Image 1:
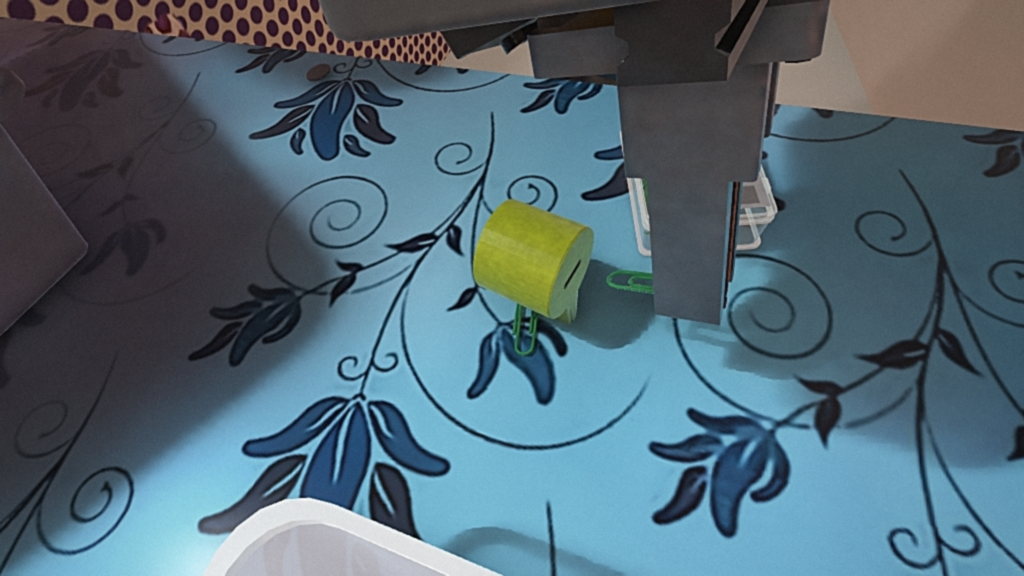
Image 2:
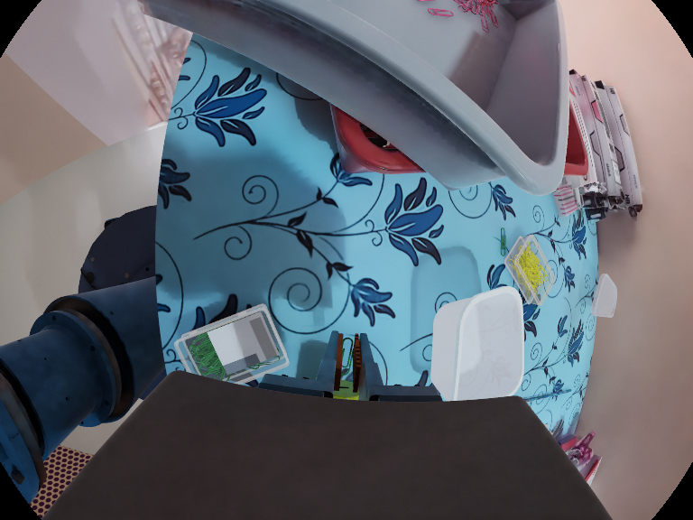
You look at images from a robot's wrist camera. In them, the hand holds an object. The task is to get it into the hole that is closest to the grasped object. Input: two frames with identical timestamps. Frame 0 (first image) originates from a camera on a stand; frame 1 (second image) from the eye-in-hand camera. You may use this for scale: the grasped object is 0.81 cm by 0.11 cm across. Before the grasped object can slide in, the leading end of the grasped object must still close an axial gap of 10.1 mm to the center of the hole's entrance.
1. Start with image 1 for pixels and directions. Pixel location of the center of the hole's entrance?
(572, 274)
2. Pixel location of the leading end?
(607, 277)
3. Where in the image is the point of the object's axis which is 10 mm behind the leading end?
(641, 281)
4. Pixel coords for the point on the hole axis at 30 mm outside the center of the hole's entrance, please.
(671, 314)
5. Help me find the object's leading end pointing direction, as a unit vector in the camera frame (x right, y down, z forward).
[-0.82, -0.14, 0.56]
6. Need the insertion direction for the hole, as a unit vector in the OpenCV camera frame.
[-0.85, -0.38, 0.36]
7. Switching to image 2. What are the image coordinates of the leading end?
(342, 375)
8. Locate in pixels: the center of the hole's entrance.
(341, 387)
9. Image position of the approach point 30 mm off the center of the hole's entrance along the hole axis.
(348, 345)
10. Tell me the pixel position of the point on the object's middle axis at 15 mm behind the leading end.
(346, 357)
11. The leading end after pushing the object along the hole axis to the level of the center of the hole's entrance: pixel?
(339, 389)
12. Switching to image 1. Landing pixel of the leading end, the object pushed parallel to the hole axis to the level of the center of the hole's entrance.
(575, 264)
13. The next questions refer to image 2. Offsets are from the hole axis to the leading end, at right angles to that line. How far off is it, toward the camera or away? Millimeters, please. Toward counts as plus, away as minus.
+3.1 mm
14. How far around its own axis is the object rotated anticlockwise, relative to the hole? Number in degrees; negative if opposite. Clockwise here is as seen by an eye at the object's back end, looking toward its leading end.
-17
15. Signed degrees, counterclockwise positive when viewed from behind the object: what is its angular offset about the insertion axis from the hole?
-17
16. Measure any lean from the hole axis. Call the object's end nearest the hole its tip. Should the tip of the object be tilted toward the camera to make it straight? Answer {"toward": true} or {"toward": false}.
{"toward": true}
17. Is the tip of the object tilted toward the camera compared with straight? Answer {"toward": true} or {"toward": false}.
{"toward": false}
